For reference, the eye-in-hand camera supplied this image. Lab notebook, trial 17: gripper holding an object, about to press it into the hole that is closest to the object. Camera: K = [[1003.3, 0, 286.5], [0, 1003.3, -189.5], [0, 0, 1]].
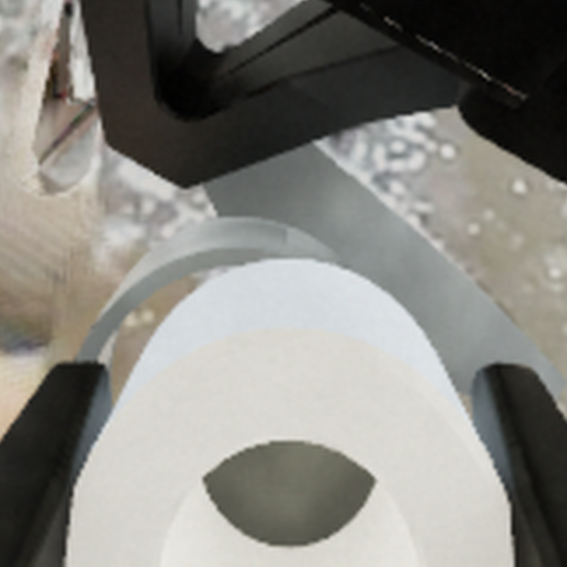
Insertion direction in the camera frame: [0.00, 0.24, 0.97]
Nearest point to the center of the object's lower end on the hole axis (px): x=230, y=469
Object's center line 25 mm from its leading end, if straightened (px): x=290, y=552
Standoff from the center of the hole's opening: 9.4 mm
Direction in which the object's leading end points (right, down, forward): [0.00, 0.25, 0.97]
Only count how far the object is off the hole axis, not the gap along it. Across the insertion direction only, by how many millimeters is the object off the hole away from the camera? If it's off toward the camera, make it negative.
-3.4 mm
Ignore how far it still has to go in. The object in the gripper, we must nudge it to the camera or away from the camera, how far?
Away from the camera, 3.4 mm.
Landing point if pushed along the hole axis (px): x=288, y=405
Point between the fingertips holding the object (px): x=290, y=406
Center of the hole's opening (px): x=234, y=435
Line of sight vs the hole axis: 18°
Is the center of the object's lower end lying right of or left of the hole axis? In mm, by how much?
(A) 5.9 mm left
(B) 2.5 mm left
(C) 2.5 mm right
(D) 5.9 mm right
D
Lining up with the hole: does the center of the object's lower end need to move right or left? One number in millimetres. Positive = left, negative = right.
5.9
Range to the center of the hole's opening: 13.2 cm
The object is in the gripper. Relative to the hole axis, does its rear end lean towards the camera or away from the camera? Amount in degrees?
Towards, 1°
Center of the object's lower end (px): x=289, y=436
